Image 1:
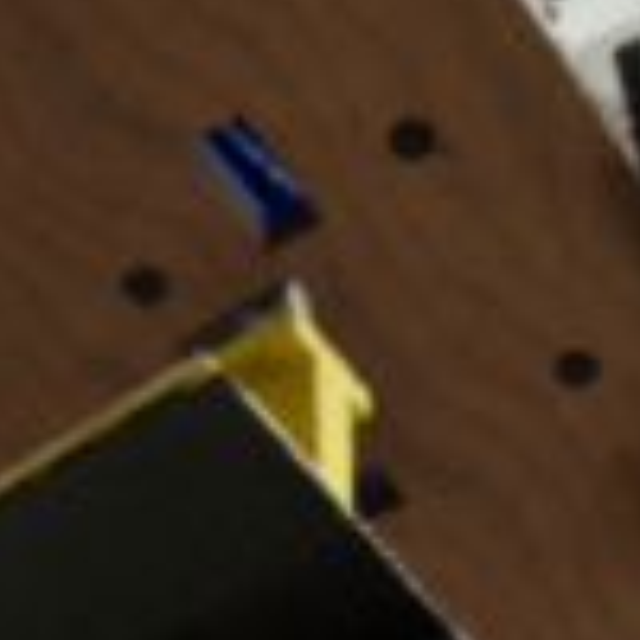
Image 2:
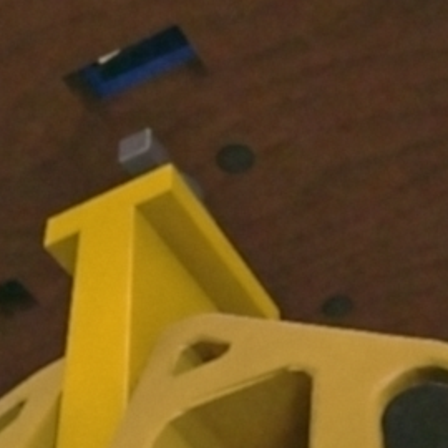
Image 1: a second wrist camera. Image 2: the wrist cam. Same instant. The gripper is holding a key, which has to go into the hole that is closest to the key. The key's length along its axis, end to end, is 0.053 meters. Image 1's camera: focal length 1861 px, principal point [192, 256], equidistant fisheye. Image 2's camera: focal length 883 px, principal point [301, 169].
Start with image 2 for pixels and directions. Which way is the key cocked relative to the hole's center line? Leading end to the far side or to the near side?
far side
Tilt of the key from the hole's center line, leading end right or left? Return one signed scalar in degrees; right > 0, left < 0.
0
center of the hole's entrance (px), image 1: [251, 185]
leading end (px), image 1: [241, 320]
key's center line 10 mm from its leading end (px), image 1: [239, 373]
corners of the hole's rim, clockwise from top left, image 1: [179, 148], [238, 114], [322, 221], [263, 253]
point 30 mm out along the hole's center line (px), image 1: [227, 328]
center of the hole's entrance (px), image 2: [135, 75]
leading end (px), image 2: [169, 181]
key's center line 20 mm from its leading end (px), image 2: [170, 303]
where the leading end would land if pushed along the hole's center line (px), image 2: [170, 74]
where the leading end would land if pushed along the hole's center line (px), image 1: [257, 217]
